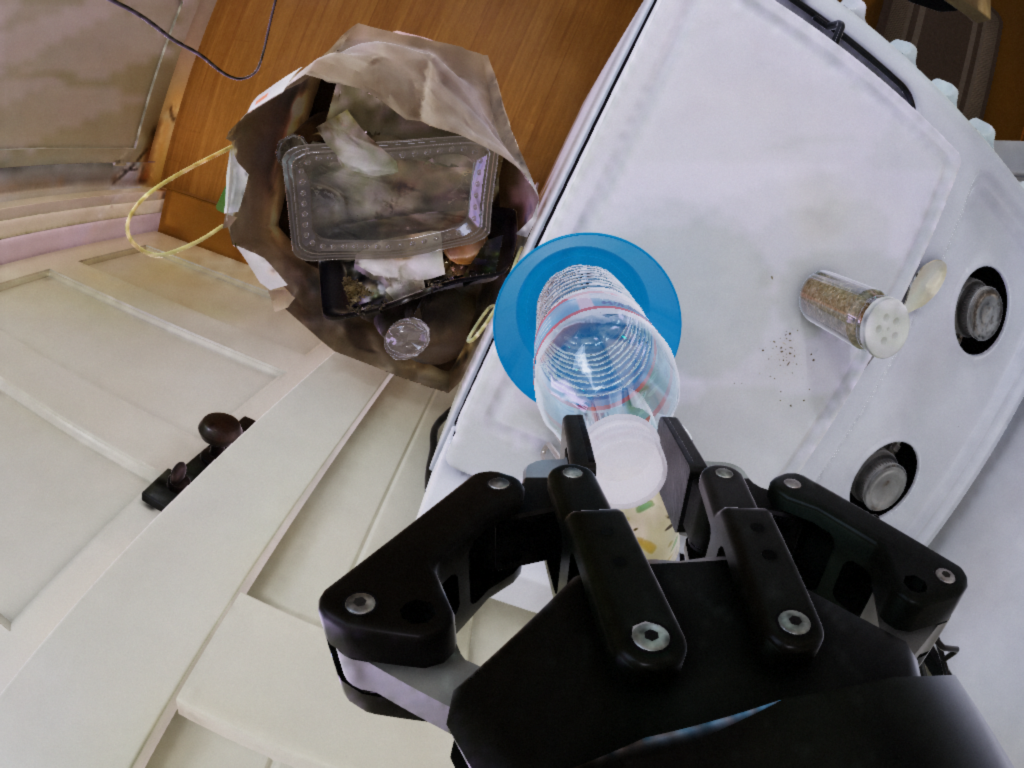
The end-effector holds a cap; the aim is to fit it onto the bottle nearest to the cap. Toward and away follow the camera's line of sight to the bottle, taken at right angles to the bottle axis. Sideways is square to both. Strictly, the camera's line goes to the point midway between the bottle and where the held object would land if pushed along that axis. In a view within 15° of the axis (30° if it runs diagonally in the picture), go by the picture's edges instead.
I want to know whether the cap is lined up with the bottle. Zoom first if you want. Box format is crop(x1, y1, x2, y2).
crop(520, 360, 690, 530)
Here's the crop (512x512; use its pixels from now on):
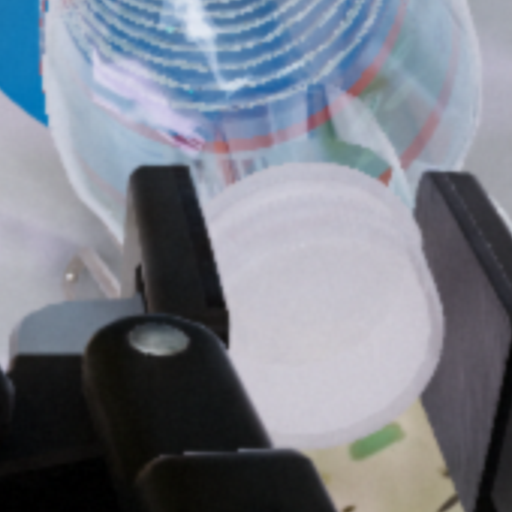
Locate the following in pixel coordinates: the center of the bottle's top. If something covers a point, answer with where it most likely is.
(315, 236)
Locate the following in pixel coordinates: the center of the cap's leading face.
(298, 276)
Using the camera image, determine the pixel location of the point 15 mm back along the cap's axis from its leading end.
(319, 352)
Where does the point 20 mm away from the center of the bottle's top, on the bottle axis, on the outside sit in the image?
(345, 325)
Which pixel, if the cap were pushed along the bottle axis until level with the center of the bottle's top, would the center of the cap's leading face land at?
(289, 247)
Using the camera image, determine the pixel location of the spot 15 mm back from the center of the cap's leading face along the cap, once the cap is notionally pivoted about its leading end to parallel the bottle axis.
(319, 347)
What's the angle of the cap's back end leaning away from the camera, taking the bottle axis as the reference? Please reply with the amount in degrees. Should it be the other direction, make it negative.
2
